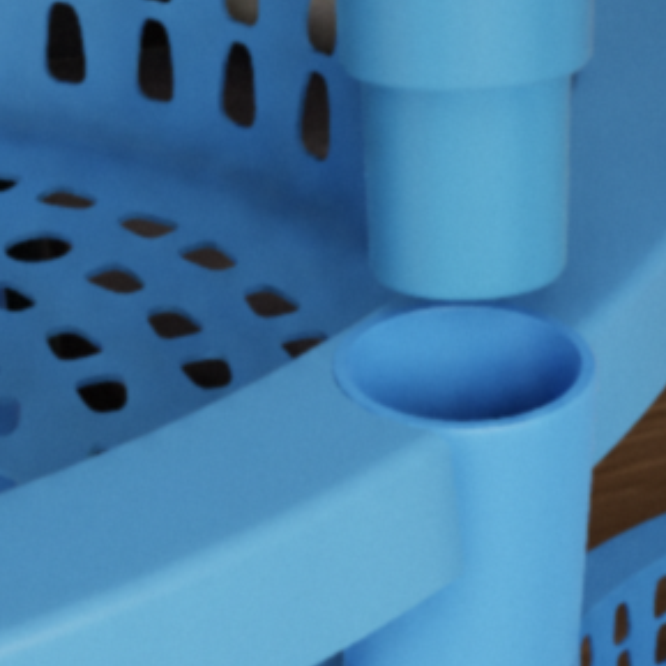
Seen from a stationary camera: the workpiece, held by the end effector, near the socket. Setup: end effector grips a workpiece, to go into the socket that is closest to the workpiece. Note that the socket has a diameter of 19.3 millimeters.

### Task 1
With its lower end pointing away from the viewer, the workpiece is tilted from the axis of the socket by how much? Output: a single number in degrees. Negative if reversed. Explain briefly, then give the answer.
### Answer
Lower end at (467, 269)
10 mm back along its center line: (466, 156)
If it were straight, that would be at (469, 162)
The difference has a component of 7.1 px away from the viewer
At about 4.87 px/mm, that's 7.1 / 4.87 = 1.5 mm
Its top leans asin(1.5 / 10) = 9° that way, so its lower end points toward the viewer
Final answer: -9
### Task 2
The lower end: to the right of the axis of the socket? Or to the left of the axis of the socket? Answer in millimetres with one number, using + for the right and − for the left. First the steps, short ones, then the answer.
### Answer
Lower end at (467, 269), socket at (463, 361)
Gap along the axis ≈ 3.3 mm
Pushed straight in, it lands at (467, 303)
Its miss has a component of 3.2 px to the right
Scale that way ≈ 11.54 px/mm
Offset = 3.2 / 11.54 = 0.3 mm
Final answer: 0.3
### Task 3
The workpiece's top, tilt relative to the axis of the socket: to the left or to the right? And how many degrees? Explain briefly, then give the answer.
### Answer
Lower end at (467, 269)
10 mm back along its center line: (466, 156)
If it were straight, that would be at (469, 162)
The difference has a component of 3.0 px to the left
At about 11.74 px/mm, that's 3.0 / 11.74 = 0.3 mm
Its top leans asin(0.3 / 10) = 2° that way, so its lower end points to the right
Final answer: 2° left
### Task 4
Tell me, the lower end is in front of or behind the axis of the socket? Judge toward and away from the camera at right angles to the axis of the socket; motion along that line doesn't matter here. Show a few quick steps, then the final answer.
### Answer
Lower end at (467, 269), socket at (463, 361)
Gap along the axis ≈ 3.3 mm
Pushed straight in, it lands at (467, 303)
Its miss has a component of 57.8 px away from the viewer
Scale that way ≈ 5.53 px/mm
Offset = 57.8 / 5.53 = 10.5 mm
Final answer: Behind
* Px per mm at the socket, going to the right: 11.8
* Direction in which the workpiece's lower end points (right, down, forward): [0.04, 0.88, 0.48]
